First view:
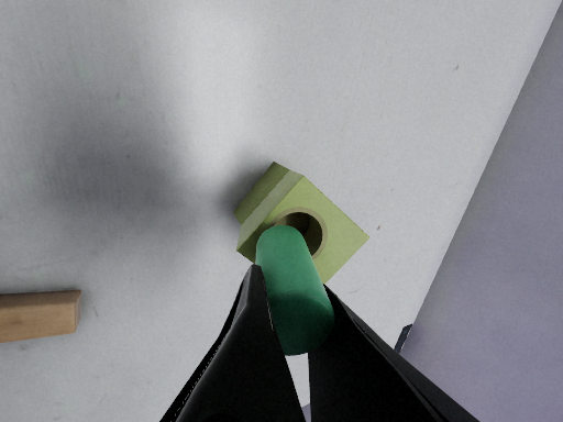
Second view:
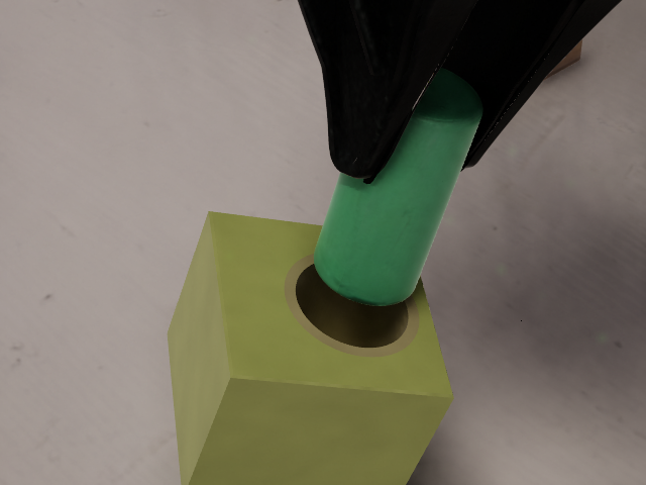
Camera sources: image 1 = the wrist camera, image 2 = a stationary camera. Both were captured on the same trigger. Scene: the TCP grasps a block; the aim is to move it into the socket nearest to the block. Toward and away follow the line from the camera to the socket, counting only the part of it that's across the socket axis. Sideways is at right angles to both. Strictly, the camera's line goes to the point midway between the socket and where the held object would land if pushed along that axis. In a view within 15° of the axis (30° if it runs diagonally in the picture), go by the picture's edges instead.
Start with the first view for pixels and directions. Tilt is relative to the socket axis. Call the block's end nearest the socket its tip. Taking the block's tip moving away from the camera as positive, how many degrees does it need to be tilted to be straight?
3.9°
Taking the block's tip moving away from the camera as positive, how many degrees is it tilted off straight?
-3.9°
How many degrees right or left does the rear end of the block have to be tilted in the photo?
3.2° right.
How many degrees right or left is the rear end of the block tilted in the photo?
3.2° left.
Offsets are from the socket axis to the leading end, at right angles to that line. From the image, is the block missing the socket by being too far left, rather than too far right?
Yes
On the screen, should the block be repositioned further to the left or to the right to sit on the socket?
It should be repositioned further to the right.
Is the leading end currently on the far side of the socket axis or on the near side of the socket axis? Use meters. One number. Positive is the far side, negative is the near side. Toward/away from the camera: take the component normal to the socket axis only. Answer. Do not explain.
0.001
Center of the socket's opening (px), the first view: (297, 237)
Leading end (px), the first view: (280, 246)
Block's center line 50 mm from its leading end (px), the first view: (290, 303)
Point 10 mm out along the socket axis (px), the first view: (300, 243)
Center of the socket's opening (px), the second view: (352, 302)
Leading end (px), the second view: (363, 272)
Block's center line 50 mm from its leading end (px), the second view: (415, 127)
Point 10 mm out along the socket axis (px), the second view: (363, 277)
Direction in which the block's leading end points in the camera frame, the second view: [-0.25, 0.77, 0.59]
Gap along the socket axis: 0.002 m
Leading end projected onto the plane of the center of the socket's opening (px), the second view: (361, 276)
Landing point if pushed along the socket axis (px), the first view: (280, 245)
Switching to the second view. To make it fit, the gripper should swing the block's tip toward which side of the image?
Left
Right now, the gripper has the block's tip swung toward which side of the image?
Right
